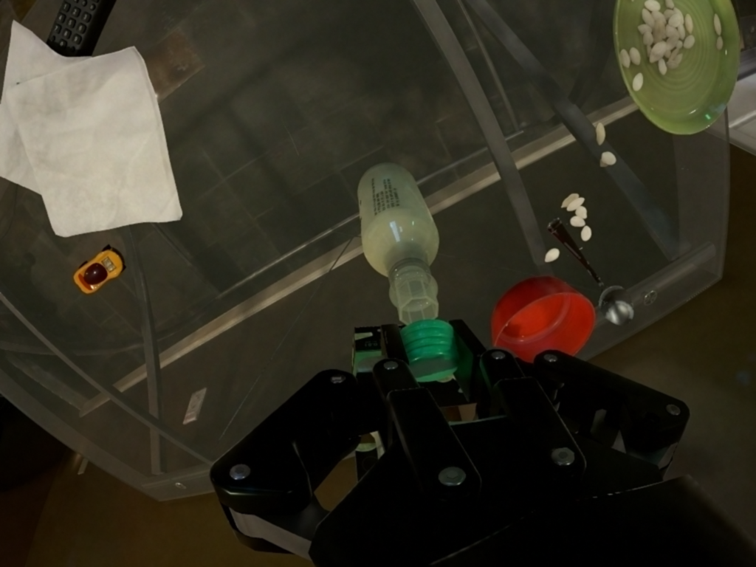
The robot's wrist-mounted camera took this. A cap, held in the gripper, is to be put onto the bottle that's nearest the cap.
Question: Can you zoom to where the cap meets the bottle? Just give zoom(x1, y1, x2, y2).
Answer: zoom(350, 250, 500, 400)
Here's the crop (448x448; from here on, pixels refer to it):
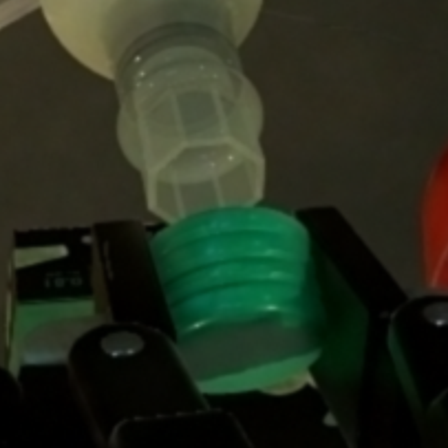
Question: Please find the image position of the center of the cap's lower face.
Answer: (223, 252)
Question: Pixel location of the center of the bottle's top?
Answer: (206, 185)
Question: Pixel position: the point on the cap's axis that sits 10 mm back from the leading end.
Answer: (233, 311)
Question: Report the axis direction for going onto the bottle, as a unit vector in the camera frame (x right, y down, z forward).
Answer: [-0.07, -0.58, 0.81]
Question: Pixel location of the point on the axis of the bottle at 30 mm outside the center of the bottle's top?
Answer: (239, 321)
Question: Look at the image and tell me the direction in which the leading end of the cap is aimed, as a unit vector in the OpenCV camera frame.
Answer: [-0.08, -0.77, 0.64]
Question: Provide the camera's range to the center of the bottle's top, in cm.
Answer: 18.2 cm
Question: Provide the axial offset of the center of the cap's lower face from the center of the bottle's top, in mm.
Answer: 18
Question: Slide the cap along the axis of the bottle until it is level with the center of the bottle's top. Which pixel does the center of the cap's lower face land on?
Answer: (204, 173)
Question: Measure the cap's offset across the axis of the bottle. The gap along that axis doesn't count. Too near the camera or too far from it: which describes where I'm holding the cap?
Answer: Too near the camera.
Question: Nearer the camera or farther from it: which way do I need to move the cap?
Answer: Farther from it.
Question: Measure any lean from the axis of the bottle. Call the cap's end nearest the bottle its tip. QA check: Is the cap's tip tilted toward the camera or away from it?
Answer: The tip is tilted 14.1° toward the camera.
